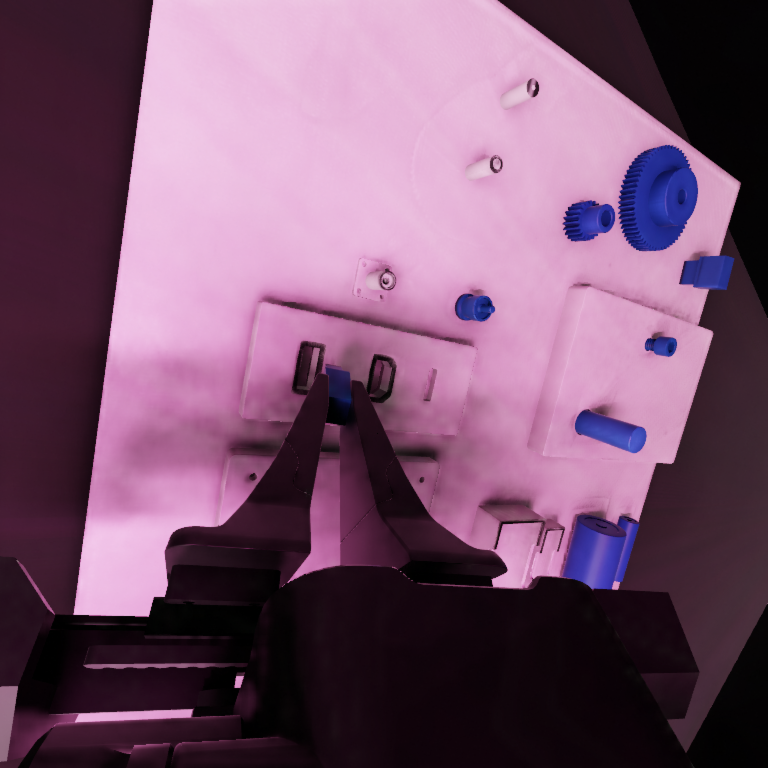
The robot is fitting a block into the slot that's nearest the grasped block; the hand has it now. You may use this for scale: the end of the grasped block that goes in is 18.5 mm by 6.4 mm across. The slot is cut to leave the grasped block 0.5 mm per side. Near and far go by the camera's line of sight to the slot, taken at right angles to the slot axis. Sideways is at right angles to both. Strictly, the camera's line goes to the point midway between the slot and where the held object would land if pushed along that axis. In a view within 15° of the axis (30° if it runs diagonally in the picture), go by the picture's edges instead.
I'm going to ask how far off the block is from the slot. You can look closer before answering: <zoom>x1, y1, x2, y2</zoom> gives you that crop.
<zoom>290, 330, 390, 430</zoom>
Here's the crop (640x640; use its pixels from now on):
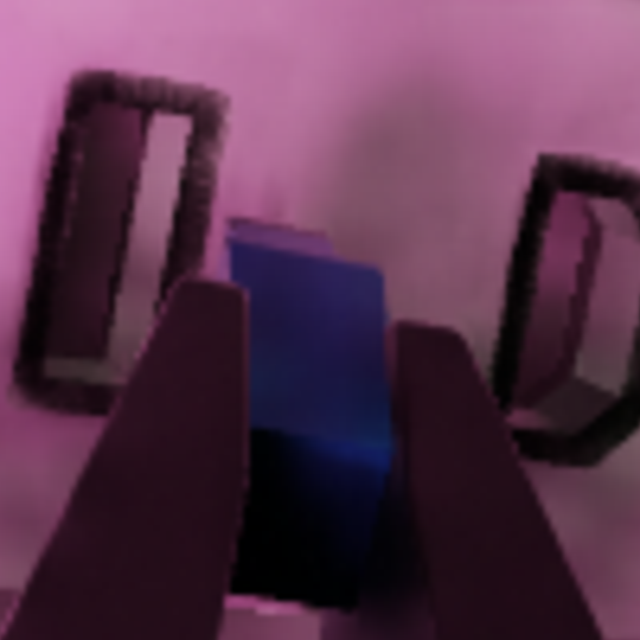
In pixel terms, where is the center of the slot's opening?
(118, 247)
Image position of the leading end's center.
(245, 362)
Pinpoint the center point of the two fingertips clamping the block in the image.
(286, 350)
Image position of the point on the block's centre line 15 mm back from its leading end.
(272, 445)
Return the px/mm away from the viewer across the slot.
13.8
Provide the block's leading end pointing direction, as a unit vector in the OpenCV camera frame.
[-0.22, -0.32, 0.92]
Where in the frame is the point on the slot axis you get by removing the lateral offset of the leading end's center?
(218, 306)
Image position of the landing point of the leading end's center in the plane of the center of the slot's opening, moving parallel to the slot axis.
(143, 298)
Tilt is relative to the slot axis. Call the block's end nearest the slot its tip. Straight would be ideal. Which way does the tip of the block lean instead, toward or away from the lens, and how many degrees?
Away from the lens, 9°
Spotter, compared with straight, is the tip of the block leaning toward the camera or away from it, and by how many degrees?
Away from the camera, 9°
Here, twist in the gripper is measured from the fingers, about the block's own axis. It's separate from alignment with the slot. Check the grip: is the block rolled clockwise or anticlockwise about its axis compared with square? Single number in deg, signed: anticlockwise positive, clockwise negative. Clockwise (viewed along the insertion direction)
0
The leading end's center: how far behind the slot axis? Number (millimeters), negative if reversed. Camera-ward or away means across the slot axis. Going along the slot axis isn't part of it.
4
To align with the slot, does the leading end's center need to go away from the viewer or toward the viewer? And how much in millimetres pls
4 mm toward
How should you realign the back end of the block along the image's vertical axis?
Tilt it up
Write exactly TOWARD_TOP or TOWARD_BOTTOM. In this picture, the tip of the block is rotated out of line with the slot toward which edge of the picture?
TOWARD_TOP
